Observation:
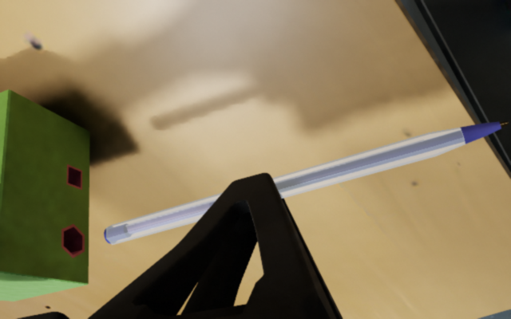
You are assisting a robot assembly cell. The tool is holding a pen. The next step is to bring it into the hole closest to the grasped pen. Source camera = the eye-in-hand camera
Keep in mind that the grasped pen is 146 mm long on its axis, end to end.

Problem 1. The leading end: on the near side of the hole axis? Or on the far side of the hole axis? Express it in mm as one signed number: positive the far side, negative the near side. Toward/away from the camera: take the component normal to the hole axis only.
1.8
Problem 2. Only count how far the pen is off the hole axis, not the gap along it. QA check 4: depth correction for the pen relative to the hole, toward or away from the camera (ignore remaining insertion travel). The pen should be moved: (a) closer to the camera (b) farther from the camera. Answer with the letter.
a
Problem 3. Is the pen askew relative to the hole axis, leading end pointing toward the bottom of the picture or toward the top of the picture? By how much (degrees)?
Down, 1°
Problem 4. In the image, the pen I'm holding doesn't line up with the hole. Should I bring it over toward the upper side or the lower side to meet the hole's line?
upper
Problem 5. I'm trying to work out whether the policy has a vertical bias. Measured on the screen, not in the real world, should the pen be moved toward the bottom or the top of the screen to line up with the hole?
Top
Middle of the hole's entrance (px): (73, 240)
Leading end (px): (109, 236)
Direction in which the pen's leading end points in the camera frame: [-0.90, 0.28, 0.33]
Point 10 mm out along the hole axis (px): (93, 235)
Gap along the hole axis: 15.7 mm
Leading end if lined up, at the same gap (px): (105, 232)
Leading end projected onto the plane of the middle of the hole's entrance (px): (77, 244)
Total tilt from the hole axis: 1°
